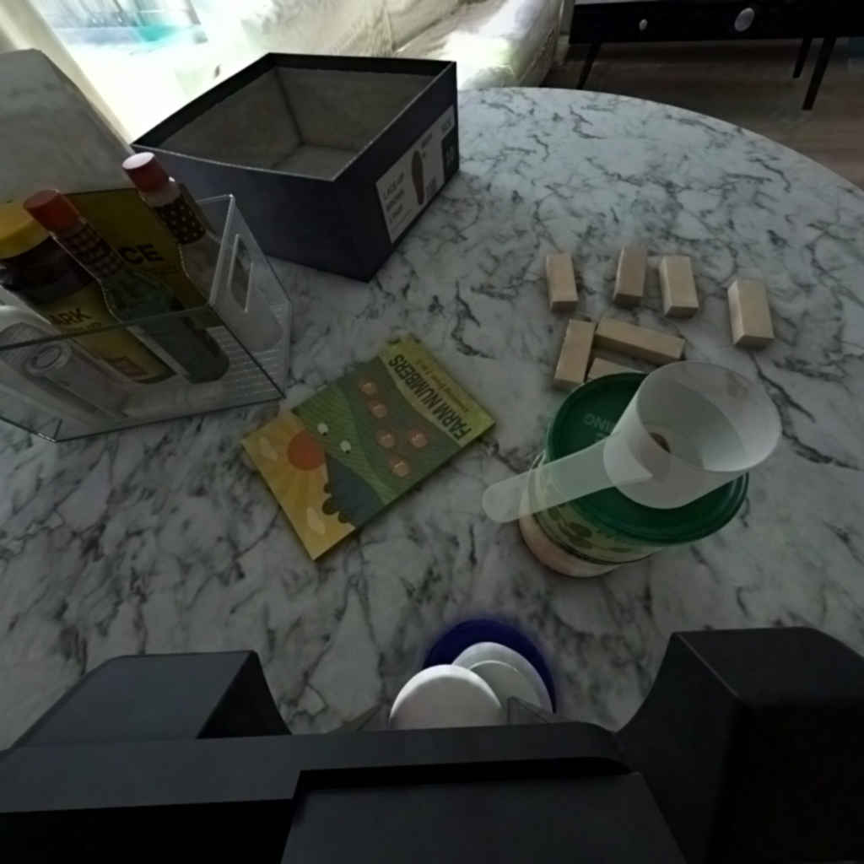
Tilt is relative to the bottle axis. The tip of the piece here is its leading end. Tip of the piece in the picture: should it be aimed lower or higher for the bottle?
lower
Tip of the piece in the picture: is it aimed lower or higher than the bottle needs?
higher
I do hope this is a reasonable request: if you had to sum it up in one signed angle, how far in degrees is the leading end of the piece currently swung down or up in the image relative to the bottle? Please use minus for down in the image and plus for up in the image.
+9°
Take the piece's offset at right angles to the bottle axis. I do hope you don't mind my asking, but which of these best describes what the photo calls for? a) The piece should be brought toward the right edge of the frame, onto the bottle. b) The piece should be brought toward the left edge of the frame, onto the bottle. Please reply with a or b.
a
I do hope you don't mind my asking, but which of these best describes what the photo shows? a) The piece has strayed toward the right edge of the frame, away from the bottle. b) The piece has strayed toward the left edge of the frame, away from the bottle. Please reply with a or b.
b
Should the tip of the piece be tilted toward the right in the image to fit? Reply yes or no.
yes
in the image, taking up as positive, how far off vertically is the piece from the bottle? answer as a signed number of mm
-2.6 mm
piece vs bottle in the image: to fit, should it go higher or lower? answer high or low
high
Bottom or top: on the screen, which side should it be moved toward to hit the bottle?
top
